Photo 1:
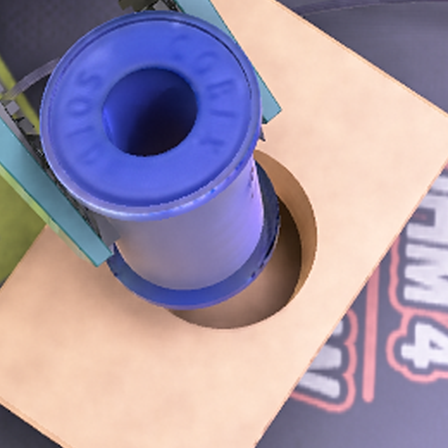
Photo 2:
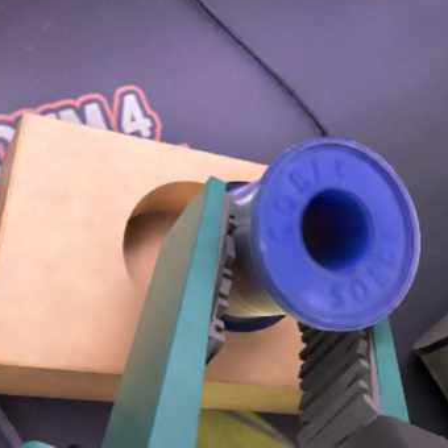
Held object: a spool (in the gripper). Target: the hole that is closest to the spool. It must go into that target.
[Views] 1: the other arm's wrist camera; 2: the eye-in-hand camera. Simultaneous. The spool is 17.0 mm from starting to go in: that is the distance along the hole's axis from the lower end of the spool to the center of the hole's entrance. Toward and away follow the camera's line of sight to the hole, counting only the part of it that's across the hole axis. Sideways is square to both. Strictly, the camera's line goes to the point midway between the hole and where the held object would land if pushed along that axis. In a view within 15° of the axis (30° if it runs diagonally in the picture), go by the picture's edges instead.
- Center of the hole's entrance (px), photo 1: (222, 235)
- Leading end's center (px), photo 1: (188, 222)
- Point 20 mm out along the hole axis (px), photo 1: (231, 215)
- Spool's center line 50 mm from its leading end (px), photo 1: (153, 119)
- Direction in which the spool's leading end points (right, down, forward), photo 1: [0.19, 0.27, 0.94]
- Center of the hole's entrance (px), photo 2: (196, 250)
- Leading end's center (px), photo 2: (240, 255)
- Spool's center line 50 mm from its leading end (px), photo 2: (333, 229)
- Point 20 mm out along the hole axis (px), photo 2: (225, 223)
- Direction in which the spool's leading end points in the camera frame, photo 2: [-0.44, 0.33, 0.84]
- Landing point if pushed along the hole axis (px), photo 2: (214, 276)
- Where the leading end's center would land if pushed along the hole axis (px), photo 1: (183, 238)

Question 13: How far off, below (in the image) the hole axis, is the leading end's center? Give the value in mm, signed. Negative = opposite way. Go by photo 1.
0.9

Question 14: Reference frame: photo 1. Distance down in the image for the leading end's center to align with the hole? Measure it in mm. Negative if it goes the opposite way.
-0.9

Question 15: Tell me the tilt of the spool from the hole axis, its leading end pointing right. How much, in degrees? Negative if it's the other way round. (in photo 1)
11

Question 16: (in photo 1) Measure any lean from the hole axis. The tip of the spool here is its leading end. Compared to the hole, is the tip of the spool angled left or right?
Right.

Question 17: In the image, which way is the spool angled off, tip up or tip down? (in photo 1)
Tip down

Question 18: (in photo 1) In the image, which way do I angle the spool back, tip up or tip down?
Tip up
